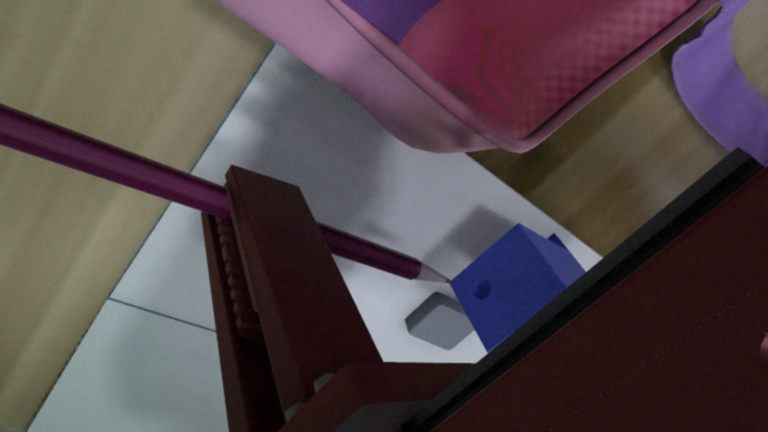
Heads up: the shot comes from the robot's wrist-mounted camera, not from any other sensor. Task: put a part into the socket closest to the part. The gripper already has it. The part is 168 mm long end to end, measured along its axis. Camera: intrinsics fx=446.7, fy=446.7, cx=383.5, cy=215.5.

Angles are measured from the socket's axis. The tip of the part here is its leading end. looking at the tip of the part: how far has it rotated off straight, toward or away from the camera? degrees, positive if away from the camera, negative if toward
-6.9°

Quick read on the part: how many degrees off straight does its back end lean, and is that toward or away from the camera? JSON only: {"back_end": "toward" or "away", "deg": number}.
{"back_end": "away", "deg": 6.9}

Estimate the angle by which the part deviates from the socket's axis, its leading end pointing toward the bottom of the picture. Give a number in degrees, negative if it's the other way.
1.3

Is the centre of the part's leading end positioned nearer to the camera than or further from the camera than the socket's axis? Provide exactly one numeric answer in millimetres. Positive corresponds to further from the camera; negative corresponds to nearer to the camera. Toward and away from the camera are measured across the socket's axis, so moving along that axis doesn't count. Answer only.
-0.3

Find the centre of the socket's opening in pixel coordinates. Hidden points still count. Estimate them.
(481, 288)

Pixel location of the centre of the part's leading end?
(451, 282)

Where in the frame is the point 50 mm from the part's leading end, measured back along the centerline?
(351, 247)

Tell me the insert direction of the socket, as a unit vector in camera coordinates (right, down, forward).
[0.68, 0.28, 0.68]

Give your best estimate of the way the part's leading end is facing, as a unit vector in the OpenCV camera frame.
[0.75, 0.32, 0.58]

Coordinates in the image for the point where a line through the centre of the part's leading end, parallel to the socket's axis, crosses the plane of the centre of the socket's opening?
(481, 291)

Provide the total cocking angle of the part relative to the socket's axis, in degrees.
7.1°
